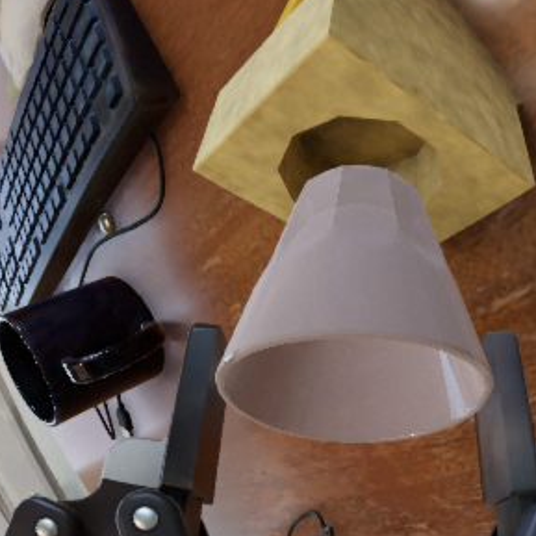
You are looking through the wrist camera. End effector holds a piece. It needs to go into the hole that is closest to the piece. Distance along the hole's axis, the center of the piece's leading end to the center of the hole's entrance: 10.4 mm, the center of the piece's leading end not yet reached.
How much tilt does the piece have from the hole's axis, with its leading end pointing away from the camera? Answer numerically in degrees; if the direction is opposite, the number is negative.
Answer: 5
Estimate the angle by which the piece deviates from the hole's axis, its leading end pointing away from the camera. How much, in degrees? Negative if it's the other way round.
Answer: 5
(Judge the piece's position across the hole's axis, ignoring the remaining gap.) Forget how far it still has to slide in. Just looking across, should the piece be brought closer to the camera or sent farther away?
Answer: closer
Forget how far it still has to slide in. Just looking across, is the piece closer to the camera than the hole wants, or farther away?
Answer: farther away
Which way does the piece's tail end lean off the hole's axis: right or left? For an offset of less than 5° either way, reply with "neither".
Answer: neither
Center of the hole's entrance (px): (360, 176)
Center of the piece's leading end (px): (358, 209)
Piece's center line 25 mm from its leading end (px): (357, 282)
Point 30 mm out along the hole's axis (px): (355, 264)
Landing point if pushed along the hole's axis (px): (360, 181)
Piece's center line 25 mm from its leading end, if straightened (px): (354, 286)
